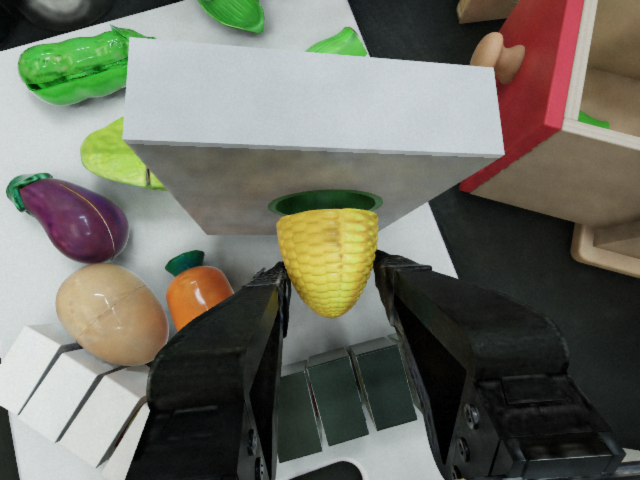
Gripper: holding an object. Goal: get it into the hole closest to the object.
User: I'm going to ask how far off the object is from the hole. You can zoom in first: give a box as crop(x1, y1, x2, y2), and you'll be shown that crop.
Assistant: crop(200, 170, 430, 400)
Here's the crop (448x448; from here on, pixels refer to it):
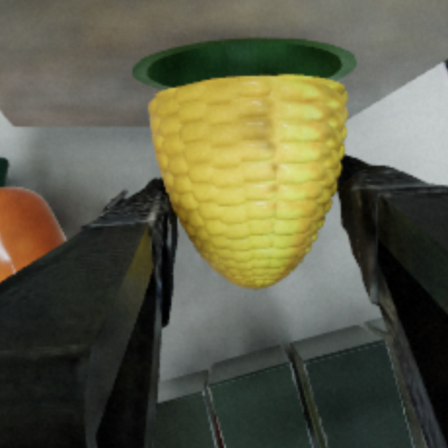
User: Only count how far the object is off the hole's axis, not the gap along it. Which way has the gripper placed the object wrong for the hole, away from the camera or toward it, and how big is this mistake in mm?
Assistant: Toward the camera, 5.4 mm.
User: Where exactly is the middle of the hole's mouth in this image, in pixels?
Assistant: (244, 71)
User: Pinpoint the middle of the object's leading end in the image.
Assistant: (247, 98)
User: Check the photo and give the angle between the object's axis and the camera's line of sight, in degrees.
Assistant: 77
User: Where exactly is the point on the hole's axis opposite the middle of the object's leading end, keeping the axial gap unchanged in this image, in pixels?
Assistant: (245, 104)
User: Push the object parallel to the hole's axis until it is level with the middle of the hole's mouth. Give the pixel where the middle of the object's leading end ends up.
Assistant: (246, 64)
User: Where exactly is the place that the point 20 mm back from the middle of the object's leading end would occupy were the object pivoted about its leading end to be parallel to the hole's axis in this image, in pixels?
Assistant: (250, 195)
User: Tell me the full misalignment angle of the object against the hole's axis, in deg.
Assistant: 1
